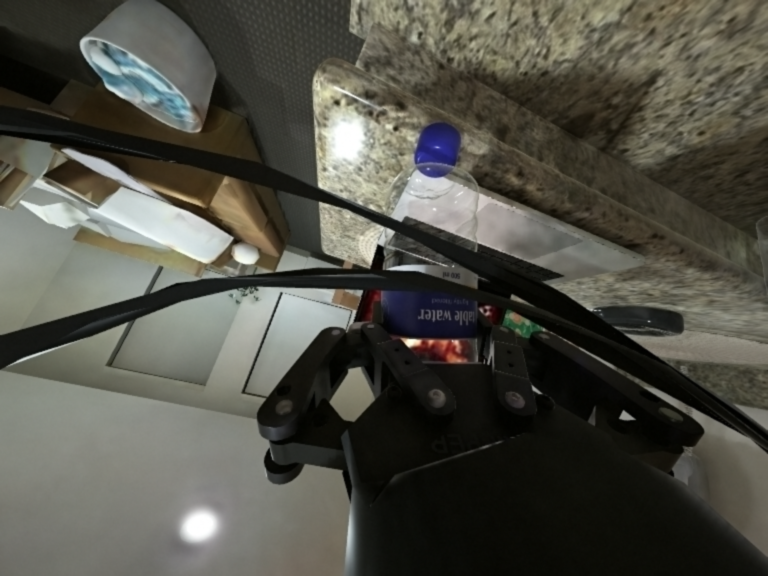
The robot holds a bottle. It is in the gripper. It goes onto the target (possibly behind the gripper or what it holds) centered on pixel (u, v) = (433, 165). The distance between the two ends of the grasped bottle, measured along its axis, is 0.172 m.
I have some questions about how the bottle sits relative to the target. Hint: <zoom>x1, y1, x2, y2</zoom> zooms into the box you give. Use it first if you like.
<zoom>350, 140, 520, 310</zoom>
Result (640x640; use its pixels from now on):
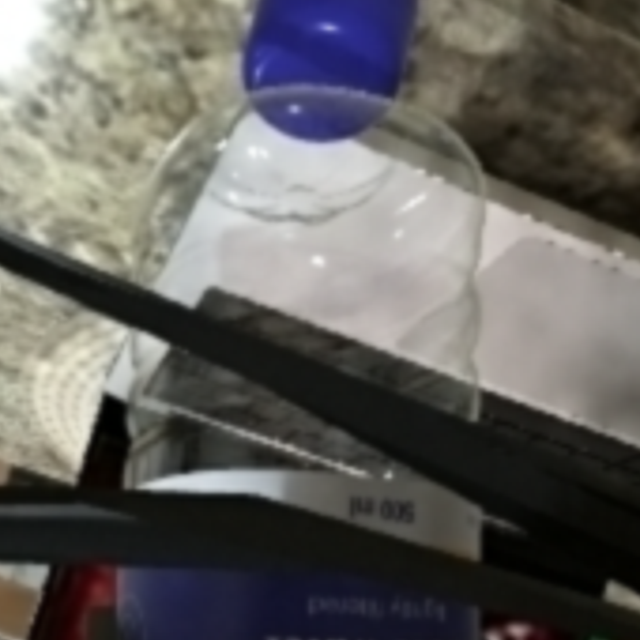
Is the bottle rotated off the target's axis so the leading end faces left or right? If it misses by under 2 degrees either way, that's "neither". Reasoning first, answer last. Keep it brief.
Leading end at [299, 165]
50 mm back along its center line: [291, 418]
If it were straight, that would be at [239, 395]
The difference has a component of 58.5 px right
At about 5.43 px/mm, that's 58.5 / 5.43 = 10.8 mm
Its back end leans asin(10.8 / 50) = 12° that way, so its leading end points left
Final answer: Left
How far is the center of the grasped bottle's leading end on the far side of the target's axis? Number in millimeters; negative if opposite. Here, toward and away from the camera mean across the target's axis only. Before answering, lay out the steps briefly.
Leading end at [299, 165], target at [315, 94]
Gap along the axis ≈ 11.8 mm
Pushed straight on, it lands at [312, 116]
Its miss has a component of 22.1 px away from the camera
Scale that way ≈ 4.07 px/mm
Offset = 22.1 / 4.07 = 5.4 mm
Final answer: 5.4
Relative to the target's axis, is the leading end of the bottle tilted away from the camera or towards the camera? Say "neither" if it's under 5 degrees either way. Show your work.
If it were straight, the bottle would be seen about 50° from end-on
It's seen about 60° from end-on
Its back end leans 60 - 50 = 10° away from the camera, so its leading end points towards the camera
Final answer: Towards
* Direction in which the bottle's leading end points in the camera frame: [0.04, -1.00, 0.08]
